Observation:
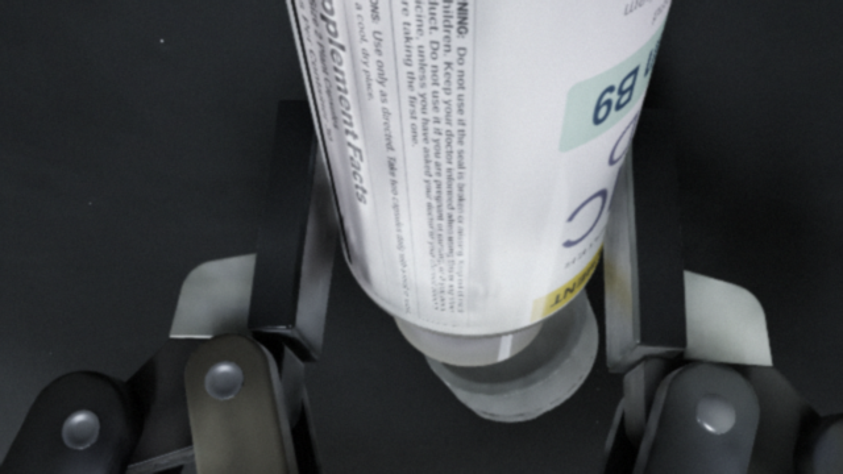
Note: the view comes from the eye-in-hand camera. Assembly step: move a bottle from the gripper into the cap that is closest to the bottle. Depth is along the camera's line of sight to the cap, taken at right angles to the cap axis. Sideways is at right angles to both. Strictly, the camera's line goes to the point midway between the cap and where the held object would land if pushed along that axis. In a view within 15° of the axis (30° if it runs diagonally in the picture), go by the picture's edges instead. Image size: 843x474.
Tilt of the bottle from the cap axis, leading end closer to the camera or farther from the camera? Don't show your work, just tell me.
farther
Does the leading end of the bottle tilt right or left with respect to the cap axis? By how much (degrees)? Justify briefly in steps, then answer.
Leading end at x=468, y=295
50 mm back along its center line: x=471, y=135
If it were straight, that would be at x=371, y=143
The difference has a component of 87.4 px right
At about 5.88 px/mm, that's 87.4 / 5.88 = 14.9 mm
Its rear end leans asin(14.9 / 50) = 17° that way, so its leading end points left
Final answer: 17° left
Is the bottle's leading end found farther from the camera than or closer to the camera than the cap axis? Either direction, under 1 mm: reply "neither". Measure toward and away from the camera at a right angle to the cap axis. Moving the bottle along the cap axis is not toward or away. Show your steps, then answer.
Leading end at x=468, y=295, cap at x=499, y=313
Gap along the axis ≈ 8.6 mm
Pushed straight in, it lands at x=481, y=314
Its miss has a component of 8.8 px farther from the camera
Scale that way ≈ 3.51 px/mm
Offset = 8.8 / 3.51 = 2.5 mm
Final answer: farther
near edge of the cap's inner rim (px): x=536, y=371
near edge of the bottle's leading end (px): x=503, y=360
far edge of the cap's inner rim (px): x=468, y=264
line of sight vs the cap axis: 36°
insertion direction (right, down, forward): [0.39, 0.59, 0.71]
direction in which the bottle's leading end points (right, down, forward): [0.05, 0.60, 0.80]
